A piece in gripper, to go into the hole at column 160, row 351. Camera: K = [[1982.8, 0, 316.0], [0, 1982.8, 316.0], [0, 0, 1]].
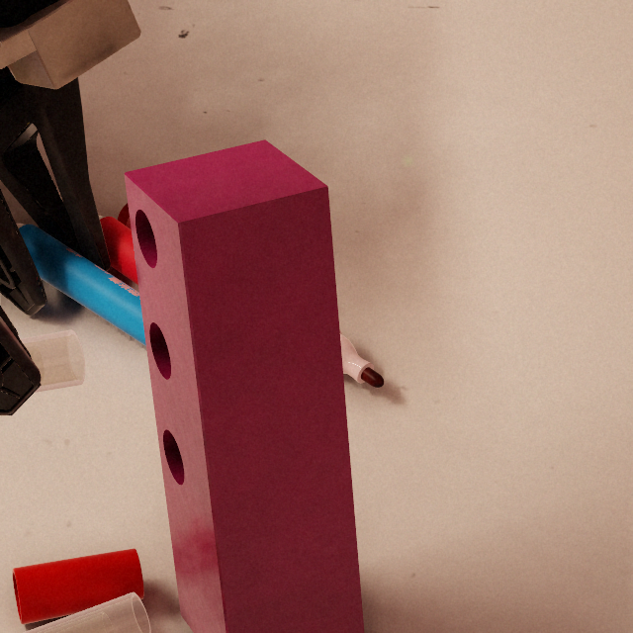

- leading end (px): (76, 357)
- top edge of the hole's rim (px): (152, 322)
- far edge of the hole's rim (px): (152, 352)
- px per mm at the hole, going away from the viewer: 1.0
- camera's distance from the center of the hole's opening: 55.7 cm
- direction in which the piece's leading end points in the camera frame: [0.90, -0.16, 0.40]
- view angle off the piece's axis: 73.7°
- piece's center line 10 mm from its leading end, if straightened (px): (40, 366)
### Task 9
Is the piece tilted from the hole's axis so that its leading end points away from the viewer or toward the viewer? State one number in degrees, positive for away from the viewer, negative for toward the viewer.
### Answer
3.3
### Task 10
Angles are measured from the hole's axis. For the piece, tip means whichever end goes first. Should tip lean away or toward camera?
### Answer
toward
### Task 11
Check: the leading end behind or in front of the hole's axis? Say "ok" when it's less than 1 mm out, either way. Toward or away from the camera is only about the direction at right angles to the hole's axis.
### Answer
in front
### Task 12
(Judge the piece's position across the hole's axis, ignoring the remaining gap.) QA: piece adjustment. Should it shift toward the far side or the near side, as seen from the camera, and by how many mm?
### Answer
Far side, 11 mm
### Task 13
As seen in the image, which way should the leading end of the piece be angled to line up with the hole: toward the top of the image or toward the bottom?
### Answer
top
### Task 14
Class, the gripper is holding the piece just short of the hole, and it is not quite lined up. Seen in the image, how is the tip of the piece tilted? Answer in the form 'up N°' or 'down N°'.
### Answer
down 4.5°
